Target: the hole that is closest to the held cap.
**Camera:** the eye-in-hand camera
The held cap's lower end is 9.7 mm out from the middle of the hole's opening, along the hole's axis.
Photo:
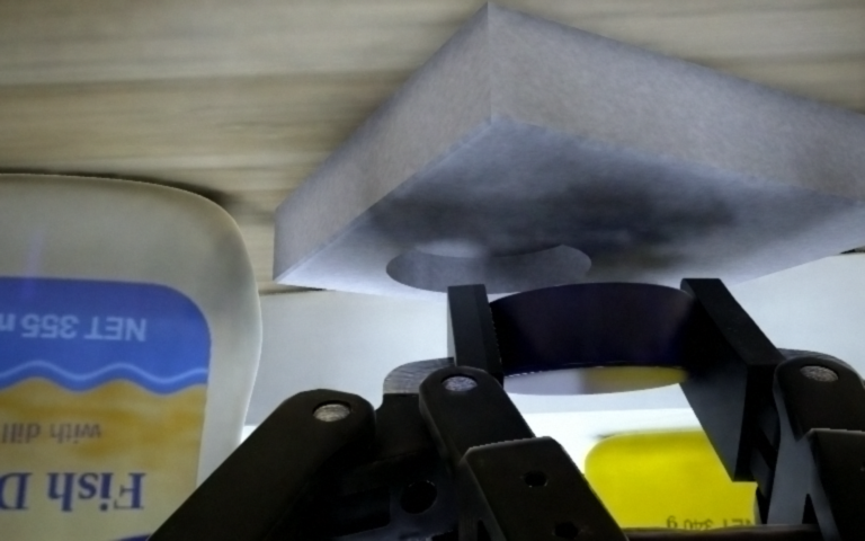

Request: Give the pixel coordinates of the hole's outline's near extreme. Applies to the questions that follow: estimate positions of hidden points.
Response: (480, 238)
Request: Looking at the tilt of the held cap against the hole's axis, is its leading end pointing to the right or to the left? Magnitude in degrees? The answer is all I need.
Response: 1° left
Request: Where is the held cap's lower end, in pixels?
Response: (583, 308)
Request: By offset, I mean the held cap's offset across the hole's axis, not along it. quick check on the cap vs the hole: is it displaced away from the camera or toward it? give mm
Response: toward the camera, 4 mm
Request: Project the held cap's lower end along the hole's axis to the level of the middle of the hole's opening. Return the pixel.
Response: (580, 259)
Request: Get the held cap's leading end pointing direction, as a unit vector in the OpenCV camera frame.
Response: [-0.03, -0.96, 0.27]
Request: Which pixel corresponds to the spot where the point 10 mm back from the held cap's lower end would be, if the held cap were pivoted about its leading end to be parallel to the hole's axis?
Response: (587, 360)
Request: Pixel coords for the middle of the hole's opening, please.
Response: (487, 269)
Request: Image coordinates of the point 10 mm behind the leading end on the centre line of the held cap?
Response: (587, 360)
